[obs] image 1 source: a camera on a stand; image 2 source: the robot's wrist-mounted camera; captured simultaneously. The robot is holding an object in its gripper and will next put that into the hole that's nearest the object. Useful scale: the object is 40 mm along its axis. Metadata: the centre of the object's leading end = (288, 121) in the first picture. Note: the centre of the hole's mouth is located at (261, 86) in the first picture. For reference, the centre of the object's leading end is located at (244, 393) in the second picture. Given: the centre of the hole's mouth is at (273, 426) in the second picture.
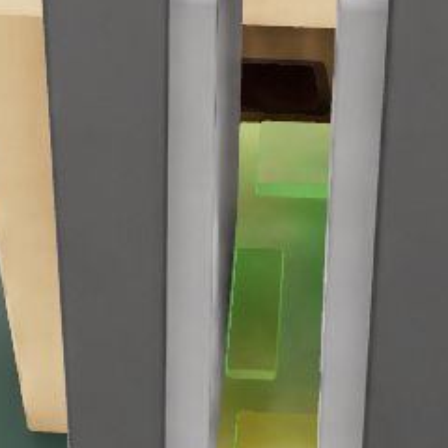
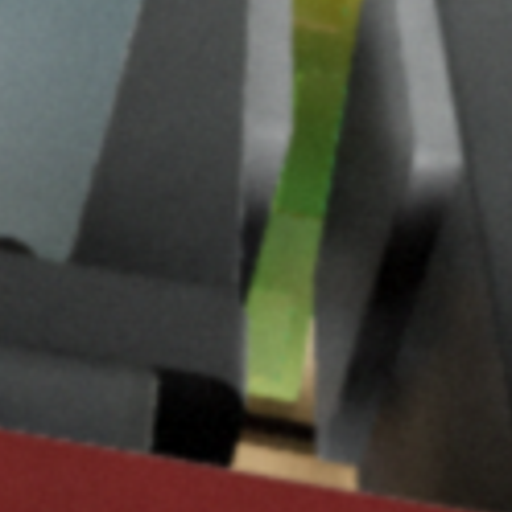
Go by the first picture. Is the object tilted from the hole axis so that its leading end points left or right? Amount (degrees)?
Left, 1°
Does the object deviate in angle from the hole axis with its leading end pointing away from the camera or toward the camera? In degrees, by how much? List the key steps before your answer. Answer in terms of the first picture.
Leading end at (288, 121)
30 mm back along its center line: (269, 414)
If it were straight, that would be at (266, 366)
The difference has a component of 52.8 px away from the camera
At about 8.8 px/mm, that's 52.8 / 8.8 = 6.0 mm
Its tail end leans asin(6.0 / 30) = 12° that way, so its leading end points toward the camera
Final answer: Toward, 12°
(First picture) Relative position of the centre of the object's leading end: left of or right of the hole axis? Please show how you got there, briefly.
Leading end at (288, 121), hole at (261, 86)
Gap along the axis ≈ 1.5 mm
Pushed straight in, it lands at (289, 111)
Its miss has a component of 29.8 px right
Scale that way ≈ 11.16 px/mm
Offset = 29.8 / 11.16 = 2.7 mm
Final answer: Right
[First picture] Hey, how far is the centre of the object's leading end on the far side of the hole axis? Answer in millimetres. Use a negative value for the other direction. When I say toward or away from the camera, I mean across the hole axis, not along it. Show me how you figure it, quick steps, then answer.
The first picture: leading end at (288, 121), hole at (261, 86)
The second picture: leading end at (244, 393), hole at (273, 426)
Let g be the gap along the axis, d the offset away from the first picture's camera, and s the offset to the right in the first picture
s ≈ 2.7 mm
In the first picture it looks 2.9 mm out along the axis: 0.58 g + 0.81 d - 0.01 s = 2.9
In the second picture it looks 2.0 mm out along the axis: 0.96 g + 0.27 d - 0.02 s = 2.0
Solving: g = 1.4 mm, d = 2.6 mm
Final answer: 2.6
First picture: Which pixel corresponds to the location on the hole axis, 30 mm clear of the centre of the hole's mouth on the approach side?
(234, 325)
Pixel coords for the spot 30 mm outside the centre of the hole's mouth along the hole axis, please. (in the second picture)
(352, 58)
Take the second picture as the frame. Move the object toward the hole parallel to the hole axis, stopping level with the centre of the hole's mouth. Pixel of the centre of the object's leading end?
(241, 410)
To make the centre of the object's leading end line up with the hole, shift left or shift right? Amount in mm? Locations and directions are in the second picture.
Right, 2.8 mm
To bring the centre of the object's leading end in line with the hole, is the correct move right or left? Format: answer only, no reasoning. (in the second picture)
Right
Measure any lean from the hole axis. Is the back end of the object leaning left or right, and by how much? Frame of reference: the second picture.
Left, 2°
